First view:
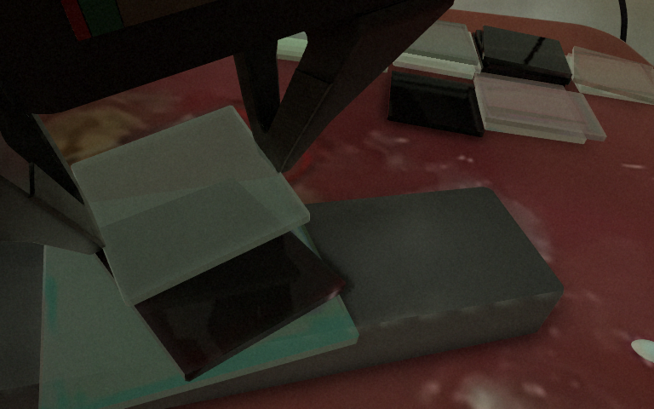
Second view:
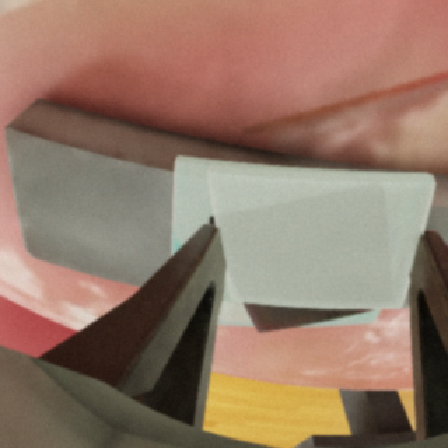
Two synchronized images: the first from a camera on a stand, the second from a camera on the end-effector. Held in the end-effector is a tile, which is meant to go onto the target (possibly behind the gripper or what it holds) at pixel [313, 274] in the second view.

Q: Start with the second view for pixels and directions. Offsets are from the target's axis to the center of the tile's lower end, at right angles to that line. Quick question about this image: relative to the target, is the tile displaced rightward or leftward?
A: It's displaced rightward.

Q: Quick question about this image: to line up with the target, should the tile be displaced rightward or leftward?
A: It should be displaced leftward.

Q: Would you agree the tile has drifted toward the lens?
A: Yes

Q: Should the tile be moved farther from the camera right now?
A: Yes

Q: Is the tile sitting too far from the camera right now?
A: No

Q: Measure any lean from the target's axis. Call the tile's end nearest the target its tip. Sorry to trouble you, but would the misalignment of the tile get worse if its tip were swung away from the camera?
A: No

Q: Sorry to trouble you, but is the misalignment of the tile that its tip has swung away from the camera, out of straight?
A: No

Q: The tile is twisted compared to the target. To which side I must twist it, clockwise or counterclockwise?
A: Counterclockwise

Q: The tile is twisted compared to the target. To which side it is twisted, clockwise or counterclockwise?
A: Clockwise

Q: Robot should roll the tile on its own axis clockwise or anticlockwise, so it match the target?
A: anticlockwise

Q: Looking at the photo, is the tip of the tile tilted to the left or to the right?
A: To the right.

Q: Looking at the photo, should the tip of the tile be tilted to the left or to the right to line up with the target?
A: To the left.

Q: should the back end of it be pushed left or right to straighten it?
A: right
